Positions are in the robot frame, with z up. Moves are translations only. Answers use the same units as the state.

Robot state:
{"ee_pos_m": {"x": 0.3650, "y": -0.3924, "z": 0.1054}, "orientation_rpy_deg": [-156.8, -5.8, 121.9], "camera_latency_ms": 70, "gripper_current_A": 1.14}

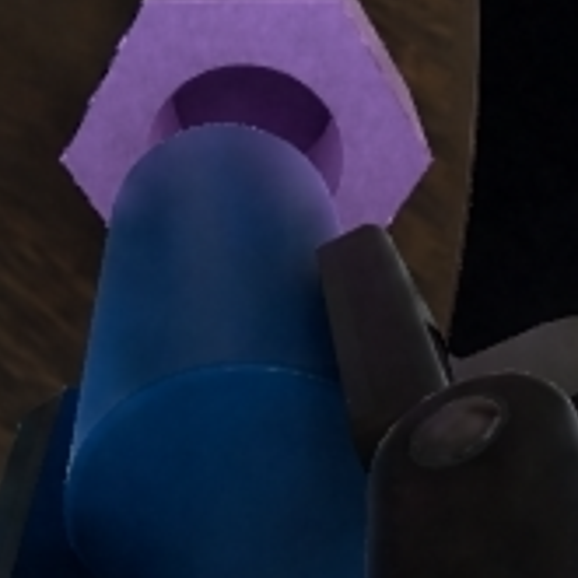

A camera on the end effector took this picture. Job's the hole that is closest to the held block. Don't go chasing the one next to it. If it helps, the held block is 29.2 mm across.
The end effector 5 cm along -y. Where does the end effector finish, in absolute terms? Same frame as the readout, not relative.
{"x": 0.3650, "y": -0.4424, "z": 0.1054}
